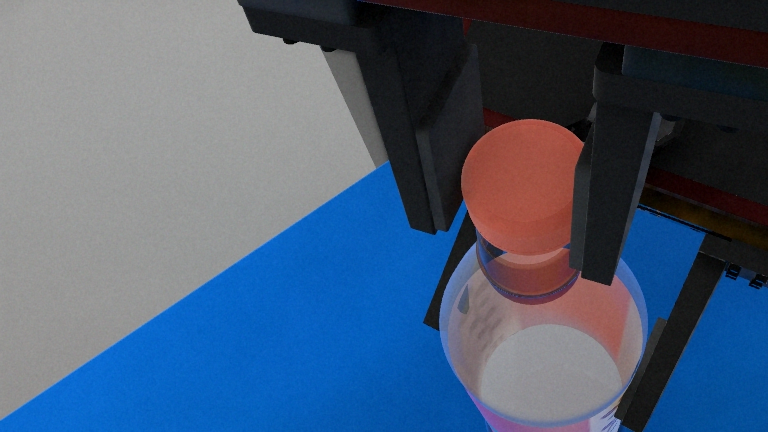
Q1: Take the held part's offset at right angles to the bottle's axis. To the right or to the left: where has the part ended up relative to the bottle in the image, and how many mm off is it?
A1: To the right, 1.5 mm
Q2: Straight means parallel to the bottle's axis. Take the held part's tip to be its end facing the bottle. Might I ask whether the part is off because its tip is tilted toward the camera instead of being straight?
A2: No
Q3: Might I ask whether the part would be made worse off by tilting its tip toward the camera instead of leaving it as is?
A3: No
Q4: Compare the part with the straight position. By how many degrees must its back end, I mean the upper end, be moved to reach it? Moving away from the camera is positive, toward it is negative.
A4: +3.8°
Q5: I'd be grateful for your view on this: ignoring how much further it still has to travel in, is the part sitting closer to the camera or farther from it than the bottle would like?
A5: farther
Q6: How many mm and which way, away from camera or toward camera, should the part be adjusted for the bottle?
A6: 3.4 mm toward the camera.
